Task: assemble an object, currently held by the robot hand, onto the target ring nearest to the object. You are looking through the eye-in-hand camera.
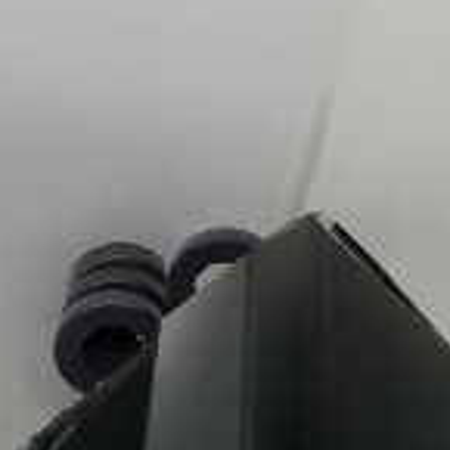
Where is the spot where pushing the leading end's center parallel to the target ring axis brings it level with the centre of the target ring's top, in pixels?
[224, 266]

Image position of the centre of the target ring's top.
[112, 353]

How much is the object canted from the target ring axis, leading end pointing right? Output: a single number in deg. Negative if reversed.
+5

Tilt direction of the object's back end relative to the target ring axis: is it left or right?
left

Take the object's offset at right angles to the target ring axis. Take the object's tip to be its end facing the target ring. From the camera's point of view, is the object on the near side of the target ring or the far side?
The near side.

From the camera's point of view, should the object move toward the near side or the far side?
Toward the far side.

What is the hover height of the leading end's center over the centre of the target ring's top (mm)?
2.1

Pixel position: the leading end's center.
[226, 279]

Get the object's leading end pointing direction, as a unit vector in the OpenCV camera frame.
[0.00, -0.43, 0.90]
